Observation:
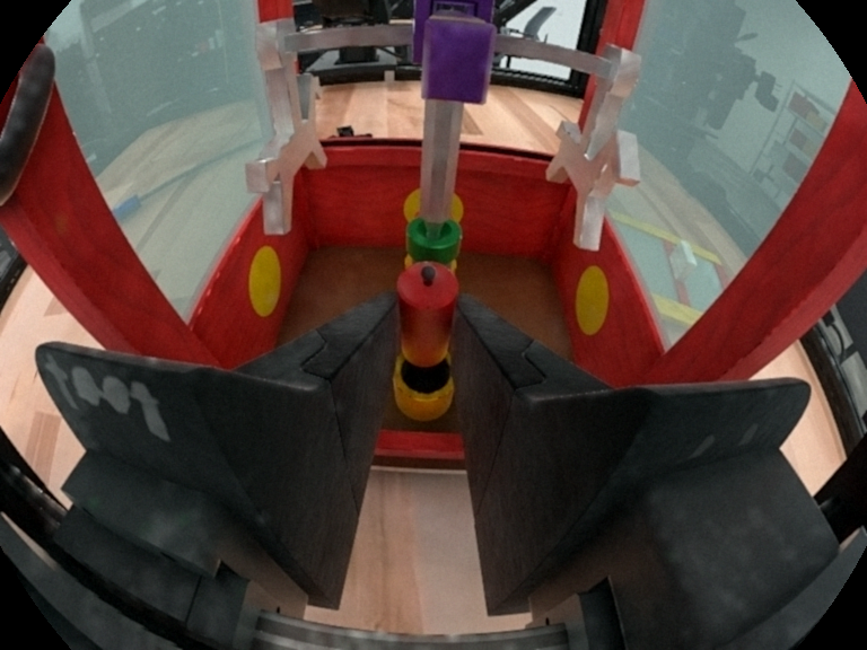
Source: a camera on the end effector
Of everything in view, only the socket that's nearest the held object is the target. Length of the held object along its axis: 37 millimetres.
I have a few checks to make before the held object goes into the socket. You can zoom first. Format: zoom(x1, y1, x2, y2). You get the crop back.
zoom(300, 190, 530, 420)
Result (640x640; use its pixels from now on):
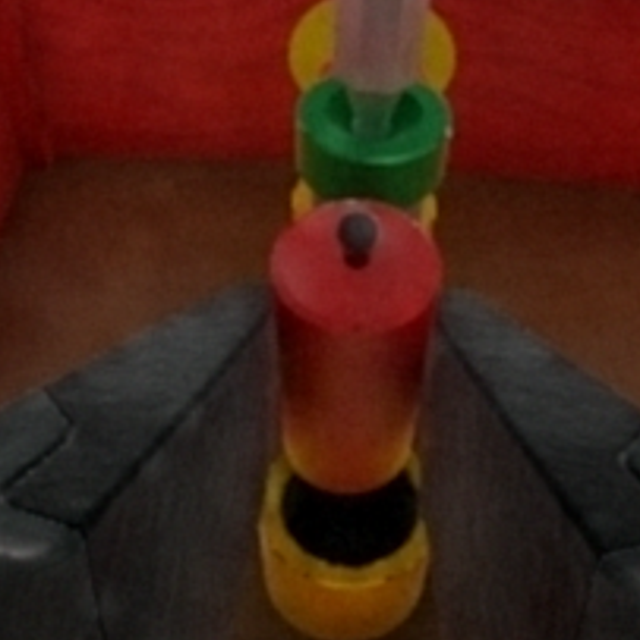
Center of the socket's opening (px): [349, 503]
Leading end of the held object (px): [347, 438]
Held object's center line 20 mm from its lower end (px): [352, 339]
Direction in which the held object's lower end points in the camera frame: [-0.05, 0.52, 0.86]
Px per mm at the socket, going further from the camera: 8.0
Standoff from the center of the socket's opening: 0.32 cm
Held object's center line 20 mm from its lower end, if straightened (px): [355, 325]
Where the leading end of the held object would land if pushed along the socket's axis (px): [346, 452]
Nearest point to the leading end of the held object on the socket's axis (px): [350, 490]

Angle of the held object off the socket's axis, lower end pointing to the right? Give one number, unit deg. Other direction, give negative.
0.5

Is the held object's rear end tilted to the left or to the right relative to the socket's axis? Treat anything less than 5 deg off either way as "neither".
neither

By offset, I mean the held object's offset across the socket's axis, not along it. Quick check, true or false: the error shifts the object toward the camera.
False

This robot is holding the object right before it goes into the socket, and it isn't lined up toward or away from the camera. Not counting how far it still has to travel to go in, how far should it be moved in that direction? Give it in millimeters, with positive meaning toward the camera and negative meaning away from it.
+6.6 mm

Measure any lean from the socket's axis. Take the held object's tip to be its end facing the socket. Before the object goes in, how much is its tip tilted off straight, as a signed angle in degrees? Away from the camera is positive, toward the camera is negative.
+4.5°

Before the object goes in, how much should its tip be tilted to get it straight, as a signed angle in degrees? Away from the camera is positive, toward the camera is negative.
-4.5°
